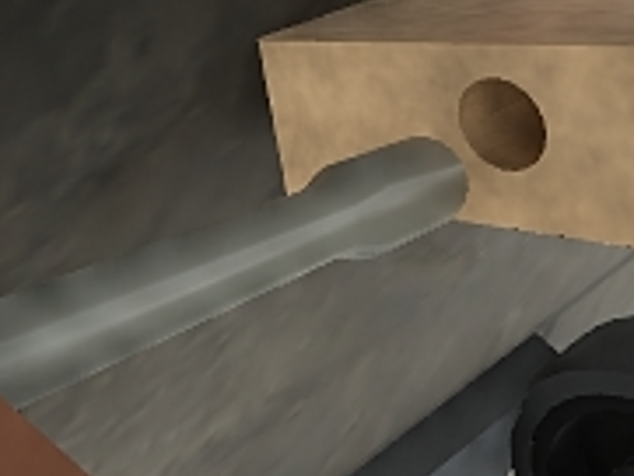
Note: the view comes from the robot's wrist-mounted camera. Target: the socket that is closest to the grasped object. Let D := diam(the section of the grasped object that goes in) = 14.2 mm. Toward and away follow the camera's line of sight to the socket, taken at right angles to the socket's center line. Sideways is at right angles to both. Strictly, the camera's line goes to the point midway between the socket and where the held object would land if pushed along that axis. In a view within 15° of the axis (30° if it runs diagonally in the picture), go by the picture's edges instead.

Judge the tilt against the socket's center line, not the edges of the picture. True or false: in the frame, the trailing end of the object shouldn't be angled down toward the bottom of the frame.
False
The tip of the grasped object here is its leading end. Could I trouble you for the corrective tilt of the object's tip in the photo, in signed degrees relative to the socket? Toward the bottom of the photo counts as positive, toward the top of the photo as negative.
-1.6°
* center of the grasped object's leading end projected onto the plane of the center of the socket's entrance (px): (506, 139)
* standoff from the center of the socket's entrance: 23.2 mm
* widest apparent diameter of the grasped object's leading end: 94 px
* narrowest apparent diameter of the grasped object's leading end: 81 px
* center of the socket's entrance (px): (500, 124)
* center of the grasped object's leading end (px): (423, 180)
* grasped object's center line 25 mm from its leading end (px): (359, 207)
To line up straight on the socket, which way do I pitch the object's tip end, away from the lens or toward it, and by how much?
Toward the lens, 18.9°
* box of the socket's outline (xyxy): [458, 77, 546, 171]
